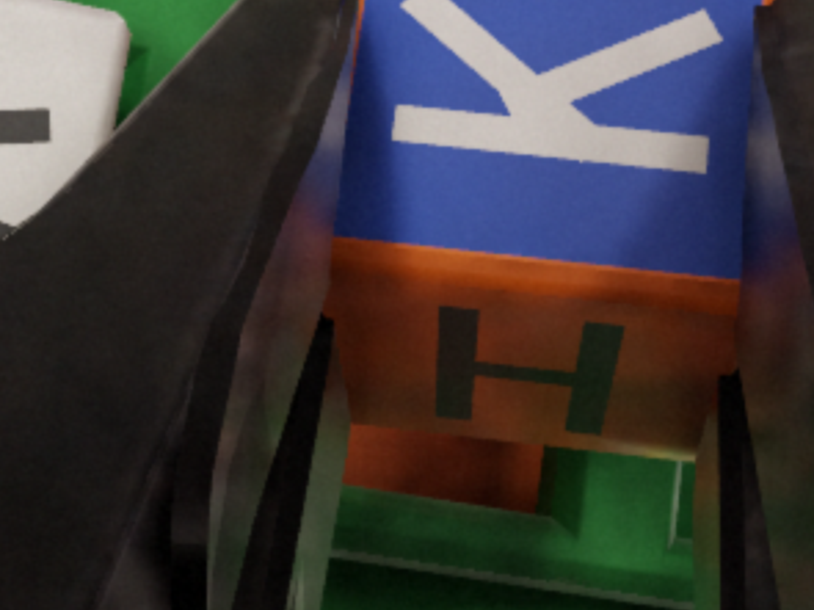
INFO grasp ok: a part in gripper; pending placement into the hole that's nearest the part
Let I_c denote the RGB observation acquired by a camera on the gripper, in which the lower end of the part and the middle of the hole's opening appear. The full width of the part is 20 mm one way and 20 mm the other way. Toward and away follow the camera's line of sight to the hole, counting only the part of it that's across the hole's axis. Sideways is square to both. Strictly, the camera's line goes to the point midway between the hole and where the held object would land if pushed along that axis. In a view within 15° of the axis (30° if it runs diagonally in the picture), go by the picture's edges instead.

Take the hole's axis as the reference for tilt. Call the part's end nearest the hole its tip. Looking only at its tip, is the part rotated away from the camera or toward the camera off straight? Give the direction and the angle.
Away from the camera, 7°
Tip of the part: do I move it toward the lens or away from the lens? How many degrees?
Toward the lens, 7°
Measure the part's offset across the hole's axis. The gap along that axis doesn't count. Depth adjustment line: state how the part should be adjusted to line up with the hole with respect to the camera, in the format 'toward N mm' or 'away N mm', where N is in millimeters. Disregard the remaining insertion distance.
toward 1.8 mm
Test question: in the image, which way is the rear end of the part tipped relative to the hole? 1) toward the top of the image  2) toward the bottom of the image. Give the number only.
1
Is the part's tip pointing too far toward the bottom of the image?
Yes
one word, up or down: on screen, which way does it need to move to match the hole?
up
